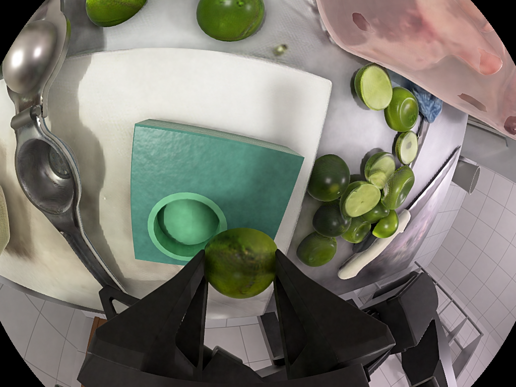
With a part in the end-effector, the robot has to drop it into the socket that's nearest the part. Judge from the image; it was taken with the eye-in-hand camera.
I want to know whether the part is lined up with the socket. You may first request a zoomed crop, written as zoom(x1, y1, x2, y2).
zoom(80, 100, 340, 360)
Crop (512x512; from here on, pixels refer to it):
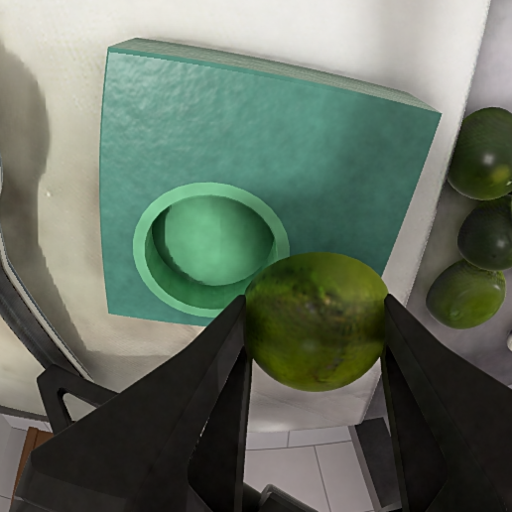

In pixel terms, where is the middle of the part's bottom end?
(315, 315)

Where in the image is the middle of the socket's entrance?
(210, 258)

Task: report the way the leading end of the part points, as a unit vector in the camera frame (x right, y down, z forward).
[-0.12, -0.40, 0.91]

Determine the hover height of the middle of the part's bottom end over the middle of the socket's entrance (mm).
25 mm

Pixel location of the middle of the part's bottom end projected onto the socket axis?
(206, 309)

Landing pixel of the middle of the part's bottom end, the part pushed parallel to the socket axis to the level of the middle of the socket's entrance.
(303, 265)

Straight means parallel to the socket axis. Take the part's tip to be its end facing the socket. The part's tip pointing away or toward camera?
away

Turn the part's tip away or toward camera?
toward

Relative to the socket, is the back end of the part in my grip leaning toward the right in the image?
No

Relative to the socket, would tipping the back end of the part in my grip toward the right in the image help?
Yes

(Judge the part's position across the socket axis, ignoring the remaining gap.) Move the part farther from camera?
No

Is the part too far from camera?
Yes
